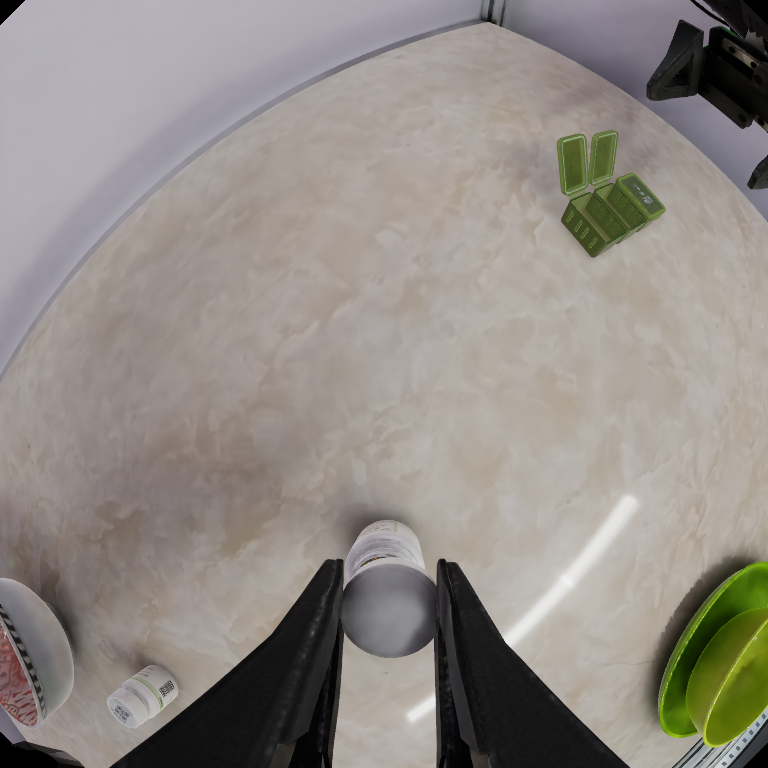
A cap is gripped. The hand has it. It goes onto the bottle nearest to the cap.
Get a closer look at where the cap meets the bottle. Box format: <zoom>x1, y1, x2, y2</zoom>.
<zoom>310, 510, 480, 680</zoom>
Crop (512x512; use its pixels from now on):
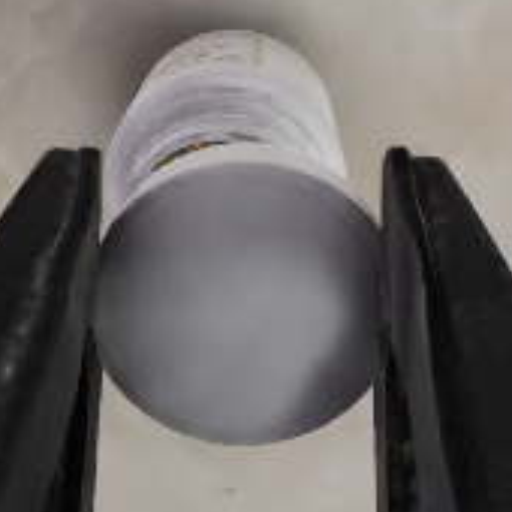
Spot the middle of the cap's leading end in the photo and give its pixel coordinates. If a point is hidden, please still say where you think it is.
(245, 276)
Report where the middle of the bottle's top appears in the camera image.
(219, 222)
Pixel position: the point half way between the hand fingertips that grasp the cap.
(246, 205)
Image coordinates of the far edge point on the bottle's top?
(210, 308)
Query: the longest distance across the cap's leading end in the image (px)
286
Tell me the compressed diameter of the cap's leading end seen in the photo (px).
259
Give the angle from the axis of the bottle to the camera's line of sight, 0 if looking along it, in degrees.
19
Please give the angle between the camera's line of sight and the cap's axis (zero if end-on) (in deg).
14
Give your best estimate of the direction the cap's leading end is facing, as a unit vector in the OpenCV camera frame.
[0.03, 0.34, 0.94]
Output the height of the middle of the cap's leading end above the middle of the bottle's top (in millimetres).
27.4
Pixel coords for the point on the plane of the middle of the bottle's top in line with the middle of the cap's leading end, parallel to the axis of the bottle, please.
(249, 199)
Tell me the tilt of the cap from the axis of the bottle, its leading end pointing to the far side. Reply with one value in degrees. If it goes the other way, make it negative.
+7
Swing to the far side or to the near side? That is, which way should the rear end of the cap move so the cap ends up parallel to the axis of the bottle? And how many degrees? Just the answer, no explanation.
7° to the far side
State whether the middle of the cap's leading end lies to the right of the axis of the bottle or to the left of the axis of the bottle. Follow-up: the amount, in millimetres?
3.5 mm right
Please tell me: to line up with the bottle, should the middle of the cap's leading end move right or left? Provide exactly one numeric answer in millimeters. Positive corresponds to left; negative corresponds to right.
+3.5
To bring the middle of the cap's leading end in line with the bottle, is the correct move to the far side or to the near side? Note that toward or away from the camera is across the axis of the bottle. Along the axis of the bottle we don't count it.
far side
